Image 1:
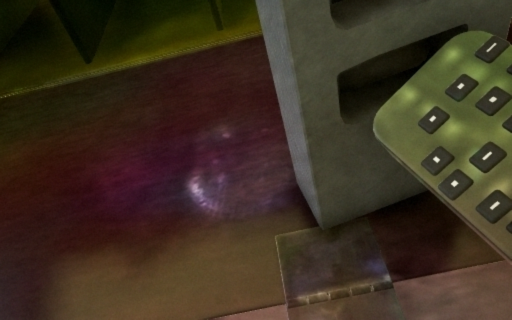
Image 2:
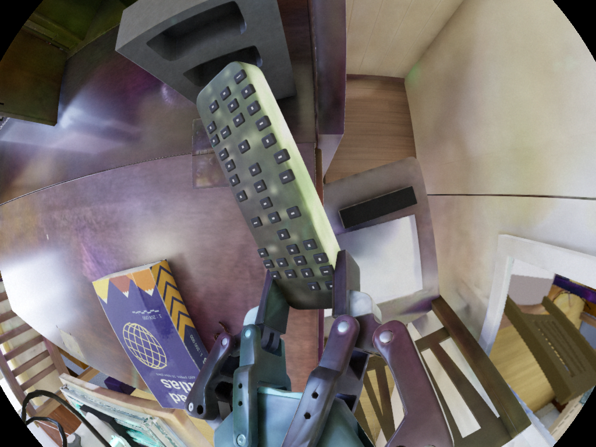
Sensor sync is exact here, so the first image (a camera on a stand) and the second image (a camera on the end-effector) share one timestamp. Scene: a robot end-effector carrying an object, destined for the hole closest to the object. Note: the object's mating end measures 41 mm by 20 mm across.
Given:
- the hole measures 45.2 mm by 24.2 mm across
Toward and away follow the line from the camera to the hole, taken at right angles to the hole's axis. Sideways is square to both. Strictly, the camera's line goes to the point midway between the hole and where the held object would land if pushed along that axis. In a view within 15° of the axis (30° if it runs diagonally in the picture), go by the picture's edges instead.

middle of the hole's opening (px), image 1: [402, 78]
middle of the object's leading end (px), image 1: [419, 88]
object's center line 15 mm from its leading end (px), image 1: [457, 115]
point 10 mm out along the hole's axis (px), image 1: [419, 93]
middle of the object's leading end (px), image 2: [223, 79]
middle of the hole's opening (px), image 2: [223, 67]
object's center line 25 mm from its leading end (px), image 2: [239, 114]
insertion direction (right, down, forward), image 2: [-0.21, -0.97, -0.09]
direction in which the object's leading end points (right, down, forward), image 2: [-0.40, -0.90, -0.18]
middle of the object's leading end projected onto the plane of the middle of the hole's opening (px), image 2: [222, 66]
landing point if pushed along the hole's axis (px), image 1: [401, 72]
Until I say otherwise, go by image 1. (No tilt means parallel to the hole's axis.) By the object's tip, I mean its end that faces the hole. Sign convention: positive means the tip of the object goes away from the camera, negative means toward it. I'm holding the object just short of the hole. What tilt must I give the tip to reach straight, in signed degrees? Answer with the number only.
11.9
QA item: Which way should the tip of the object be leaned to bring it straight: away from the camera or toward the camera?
The tip should be leaned 11.9° away from the camera.
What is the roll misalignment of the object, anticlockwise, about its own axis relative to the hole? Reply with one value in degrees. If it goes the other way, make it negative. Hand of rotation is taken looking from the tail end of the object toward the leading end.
28.1
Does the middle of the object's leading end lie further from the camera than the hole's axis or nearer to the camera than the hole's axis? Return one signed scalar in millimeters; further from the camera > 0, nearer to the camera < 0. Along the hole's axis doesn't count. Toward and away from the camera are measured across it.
-1.9
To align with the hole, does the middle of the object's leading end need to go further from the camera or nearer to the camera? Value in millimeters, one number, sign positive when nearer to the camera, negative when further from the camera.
-1.9
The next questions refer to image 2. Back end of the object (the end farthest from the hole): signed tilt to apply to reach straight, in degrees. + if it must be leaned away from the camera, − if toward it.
-3.1°
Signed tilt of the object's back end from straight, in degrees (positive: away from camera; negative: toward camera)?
+3.1°
